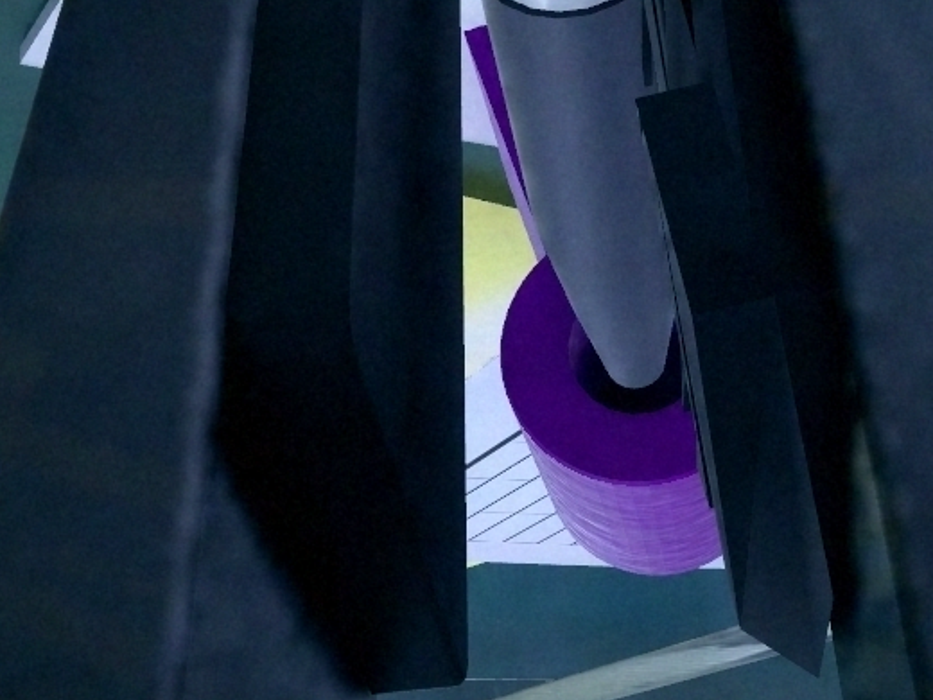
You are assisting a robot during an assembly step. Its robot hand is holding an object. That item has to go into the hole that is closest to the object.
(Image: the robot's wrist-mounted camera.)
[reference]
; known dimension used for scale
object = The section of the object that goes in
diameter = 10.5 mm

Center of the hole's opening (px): [636, 347]
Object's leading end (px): [635, 363]
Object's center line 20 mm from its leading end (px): [613, 225]
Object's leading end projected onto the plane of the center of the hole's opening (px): [644, 412]
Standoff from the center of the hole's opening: 14.0 mm
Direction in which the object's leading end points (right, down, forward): [0.14, 0.57, 0.81]
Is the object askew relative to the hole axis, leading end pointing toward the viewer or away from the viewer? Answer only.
Toward
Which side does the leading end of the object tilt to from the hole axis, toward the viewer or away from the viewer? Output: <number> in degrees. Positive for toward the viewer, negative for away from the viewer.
11
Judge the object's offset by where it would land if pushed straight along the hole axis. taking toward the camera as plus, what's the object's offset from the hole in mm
+5.8 mm
